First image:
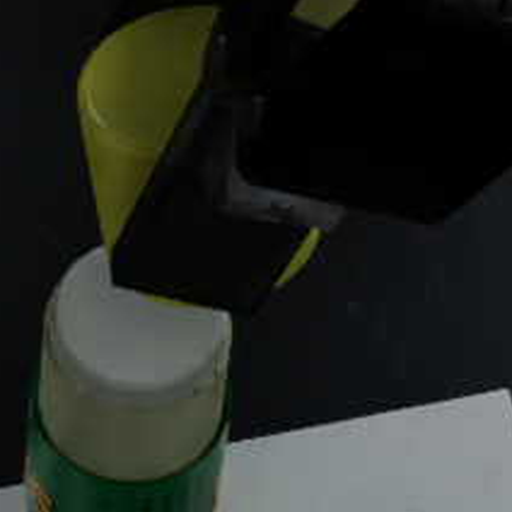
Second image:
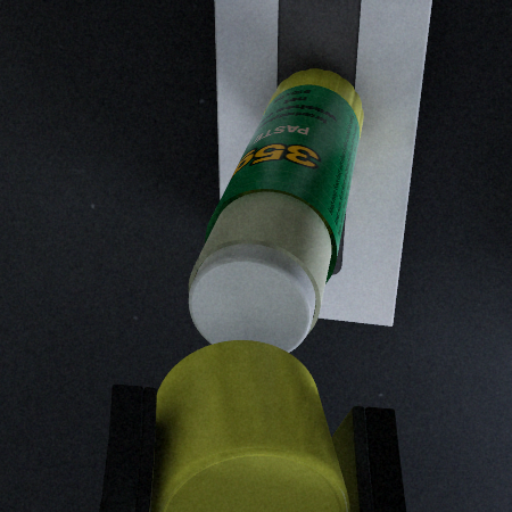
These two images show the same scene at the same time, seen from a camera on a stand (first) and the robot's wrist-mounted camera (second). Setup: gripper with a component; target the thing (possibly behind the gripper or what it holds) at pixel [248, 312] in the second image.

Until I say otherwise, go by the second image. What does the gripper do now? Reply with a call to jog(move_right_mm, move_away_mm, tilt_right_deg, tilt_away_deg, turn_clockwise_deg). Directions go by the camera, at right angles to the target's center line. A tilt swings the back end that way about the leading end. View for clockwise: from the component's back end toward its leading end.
jog(-3.7, -9.2, -14, 11, 0)
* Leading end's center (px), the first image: [212, 230]
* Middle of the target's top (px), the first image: [139, 312]
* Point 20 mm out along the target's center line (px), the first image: [146, 241]
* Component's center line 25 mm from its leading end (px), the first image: [189, 100]
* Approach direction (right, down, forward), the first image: [-0.06, 0.47, 0.88]
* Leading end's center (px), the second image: [237, 411]
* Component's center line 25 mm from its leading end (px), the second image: [249, 508]
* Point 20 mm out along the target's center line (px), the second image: [226, 377]
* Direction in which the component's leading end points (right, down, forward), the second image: [-0.10, -0.43, 0.90]
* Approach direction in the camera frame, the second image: [0.19, -0.53, 0.83]
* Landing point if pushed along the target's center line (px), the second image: [255, 352]
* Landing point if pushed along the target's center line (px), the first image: [204, 292]
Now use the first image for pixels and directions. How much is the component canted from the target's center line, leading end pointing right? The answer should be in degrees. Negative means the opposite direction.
12
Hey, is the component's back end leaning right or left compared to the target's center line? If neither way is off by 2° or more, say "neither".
Left
